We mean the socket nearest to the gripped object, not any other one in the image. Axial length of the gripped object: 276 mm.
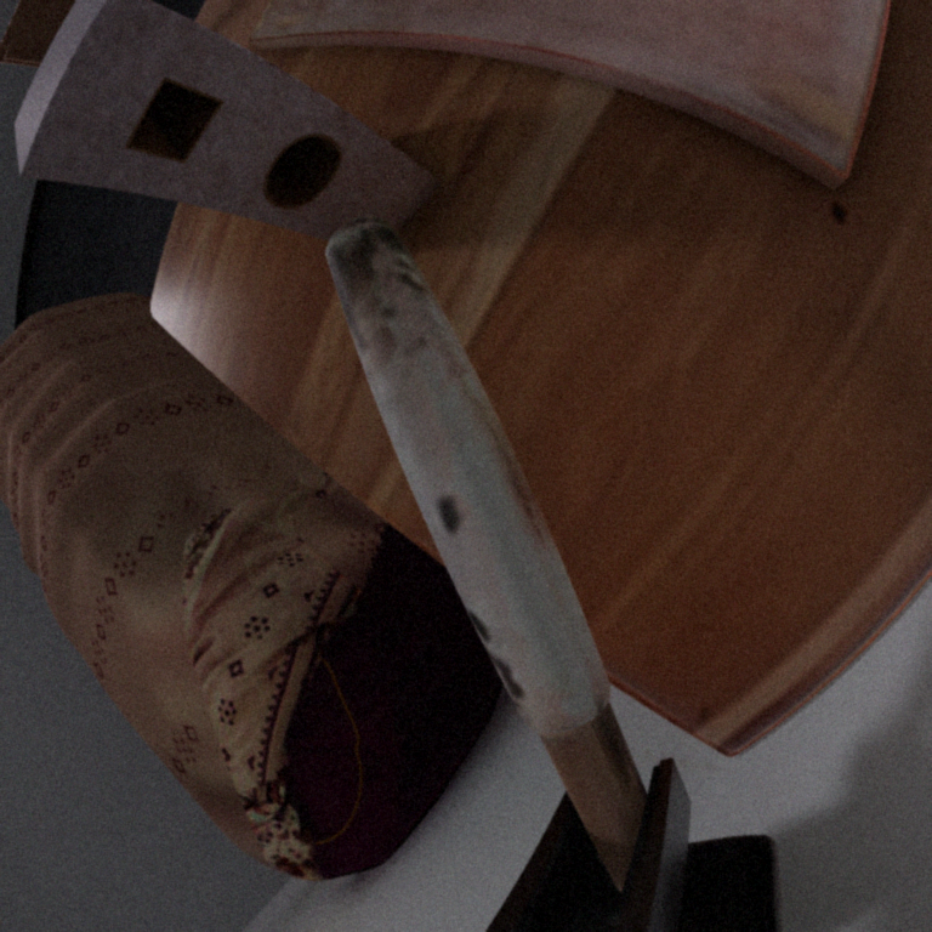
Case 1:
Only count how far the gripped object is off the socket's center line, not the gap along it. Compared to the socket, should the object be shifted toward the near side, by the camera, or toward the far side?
Toward the near side, 10 mm.

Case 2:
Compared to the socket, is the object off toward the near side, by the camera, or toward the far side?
Toward the far side, 10 mm.

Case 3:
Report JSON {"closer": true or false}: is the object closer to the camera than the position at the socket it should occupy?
{"closer": false}

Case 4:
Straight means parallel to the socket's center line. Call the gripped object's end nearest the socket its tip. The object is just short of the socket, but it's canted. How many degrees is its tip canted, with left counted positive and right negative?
-15°

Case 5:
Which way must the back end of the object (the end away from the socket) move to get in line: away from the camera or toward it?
Away from the camera
